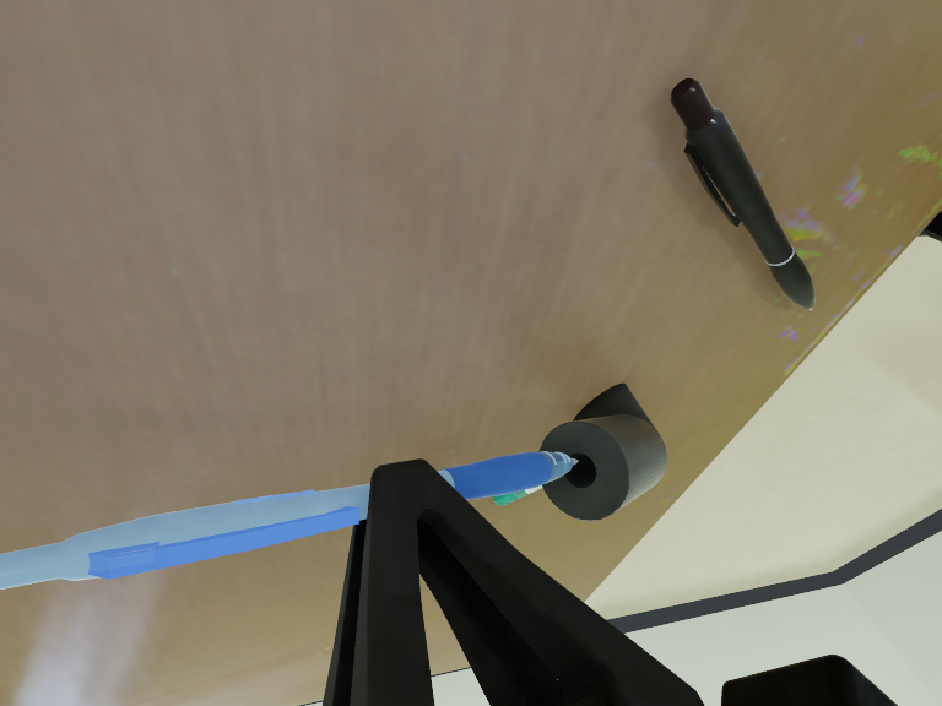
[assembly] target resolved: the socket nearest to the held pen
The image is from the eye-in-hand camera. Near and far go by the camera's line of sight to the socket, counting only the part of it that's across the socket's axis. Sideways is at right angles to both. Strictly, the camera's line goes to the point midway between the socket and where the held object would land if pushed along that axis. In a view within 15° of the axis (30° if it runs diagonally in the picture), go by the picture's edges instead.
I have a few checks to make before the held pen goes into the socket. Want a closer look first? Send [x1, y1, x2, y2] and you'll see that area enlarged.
[480, 370, 650, 540]
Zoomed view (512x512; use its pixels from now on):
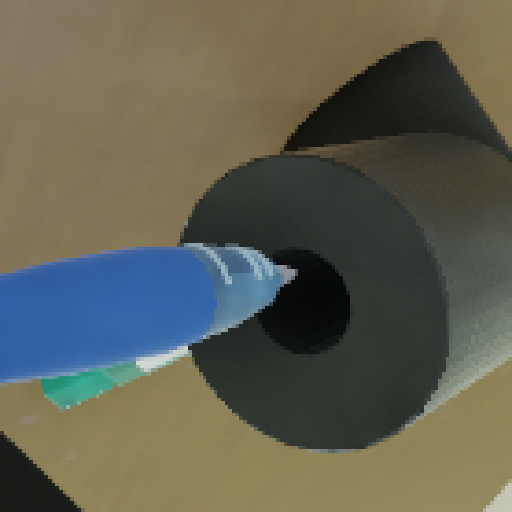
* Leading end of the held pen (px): (294, 272)
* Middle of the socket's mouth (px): (300, 301)
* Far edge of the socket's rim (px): (256, 316)
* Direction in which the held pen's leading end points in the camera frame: [0.81, 0.03, 0.59]
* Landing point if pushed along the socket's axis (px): (325, 262)
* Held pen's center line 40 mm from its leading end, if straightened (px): (116, 331)
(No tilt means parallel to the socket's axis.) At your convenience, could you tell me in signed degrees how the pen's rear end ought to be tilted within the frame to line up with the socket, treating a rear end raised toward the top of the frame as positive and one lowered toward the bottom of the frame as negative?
-5°
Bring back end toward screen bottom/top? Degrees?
Toward screen bottom, 5°
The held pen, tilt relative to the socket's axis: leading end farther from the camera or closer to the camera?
Closer
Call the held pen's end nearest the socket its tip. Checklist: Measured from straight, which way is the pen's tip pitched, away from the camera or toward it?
The tip is pitched 15° toward the camera.
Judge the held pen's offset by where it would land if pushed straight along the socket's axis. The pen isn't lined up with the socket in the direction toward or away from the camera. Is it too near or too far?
Too near
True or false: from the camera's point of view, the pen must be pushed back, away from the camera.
True
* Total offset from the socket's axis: 6.3 mm
